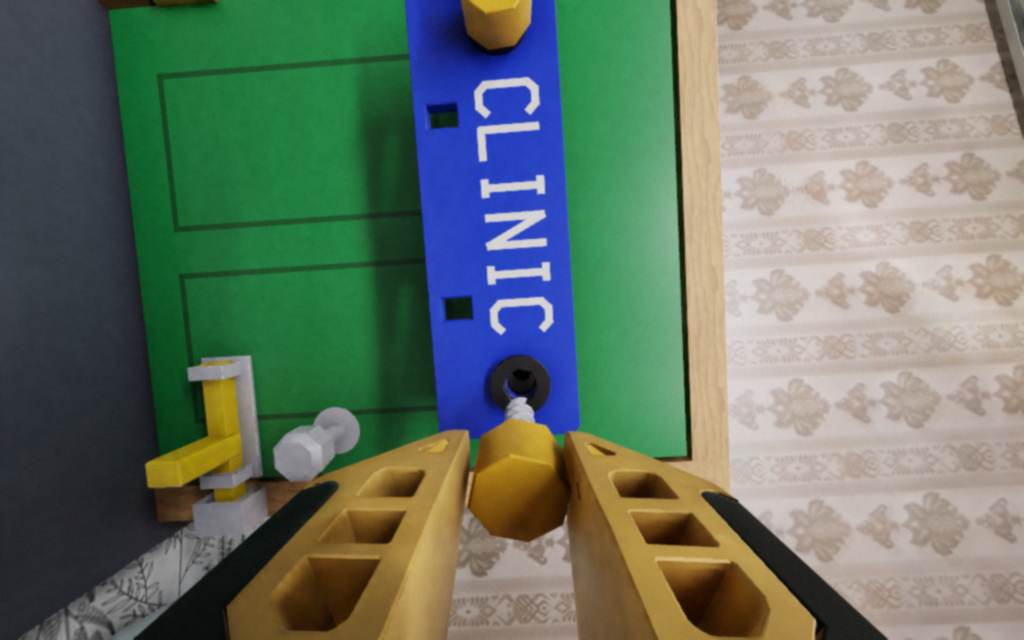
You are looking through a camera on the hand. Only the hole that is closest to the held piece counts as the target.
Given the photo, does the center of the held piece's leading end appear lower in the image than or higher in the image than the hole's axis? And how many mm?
Lower, 5.9 mm
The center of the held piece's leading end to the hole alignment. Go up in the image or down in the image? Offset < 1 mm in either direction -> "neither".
Up
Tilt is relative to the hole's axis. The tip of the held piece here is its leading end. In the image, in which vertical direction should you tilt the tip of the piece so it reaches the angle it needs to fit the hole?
Down
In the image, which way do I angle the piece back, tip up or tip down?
Tip down
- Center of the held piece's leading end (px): (519, 408)
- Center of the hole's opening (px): (520, 385)
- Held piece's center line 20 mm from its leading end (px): (519, 440)
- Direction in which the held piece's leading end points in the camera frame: [0.02, -0.25, 0.97]
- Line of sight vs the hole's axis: 14°
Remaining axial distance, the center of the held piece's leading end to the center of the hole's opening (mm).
Hard to tell when looking along the axis: probably 0 to 12 mm. A side view would settle it.
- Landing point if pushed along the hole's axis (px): (519, 400)
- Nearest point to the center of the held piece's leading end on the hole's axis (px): (520, 392)
